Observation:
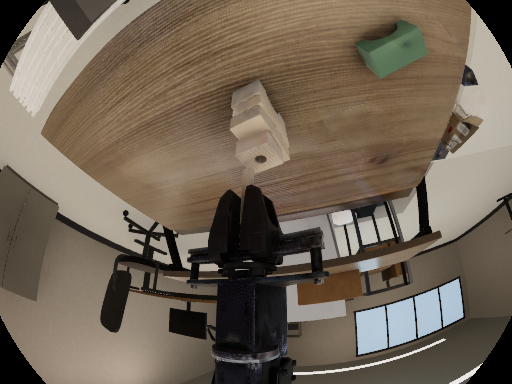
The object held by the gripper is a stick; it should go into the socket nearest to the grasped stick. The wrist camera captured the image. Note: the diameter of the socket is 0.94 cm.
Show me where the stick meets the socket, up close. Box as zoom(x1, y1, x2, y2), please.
zoom(190, 110, 290, 210)
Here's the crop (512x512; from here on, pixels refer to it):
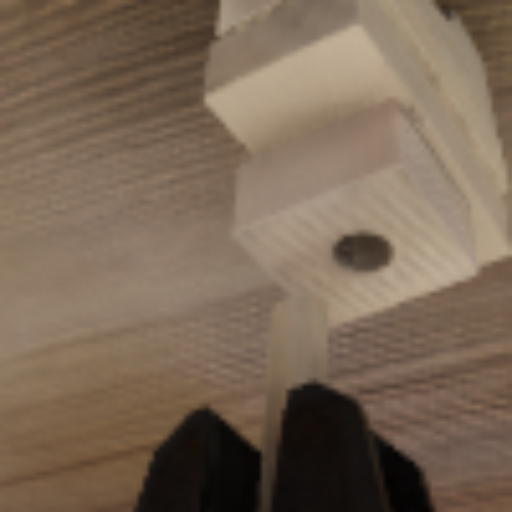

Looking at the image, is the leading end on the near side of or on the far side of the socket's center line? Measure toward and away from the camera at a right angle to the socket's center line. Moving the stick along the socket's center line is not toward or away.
far side

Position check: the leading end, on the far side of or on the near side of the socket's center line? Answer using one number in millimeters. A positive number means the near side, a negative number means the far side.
-6.9

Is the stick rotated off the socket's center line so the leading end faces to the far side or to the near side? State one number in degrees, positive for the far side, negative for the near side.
0

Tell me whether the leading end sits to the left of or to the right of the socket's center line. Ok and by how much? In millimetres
10.3 mm left

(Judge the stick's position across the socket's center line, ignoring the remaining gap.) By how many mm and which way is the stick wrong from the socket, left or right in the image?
10.3 mm left

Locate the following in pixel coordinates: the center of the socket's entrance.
[362, 255]

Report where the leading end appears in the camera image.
[299, 313]

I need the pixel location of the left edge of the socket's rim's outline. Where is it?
[332, 255]

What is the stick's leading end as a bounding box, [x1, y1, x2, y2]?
[270, 295, 327, 331]

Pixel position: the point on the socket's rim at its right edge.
[393, 254]

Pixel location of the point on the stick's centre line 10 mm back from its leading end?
[297, 363]

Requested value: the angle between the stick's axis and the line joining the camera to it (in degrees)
51

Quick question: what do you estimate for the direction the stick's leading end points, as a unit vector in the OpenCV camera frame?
[0.01, -0.84, 0.55]

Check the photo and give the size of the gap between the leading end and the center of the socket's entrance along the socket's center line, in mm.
6.3

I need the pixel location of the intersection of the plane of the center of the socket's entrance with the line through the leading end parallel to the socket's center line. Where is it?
[299, 284]
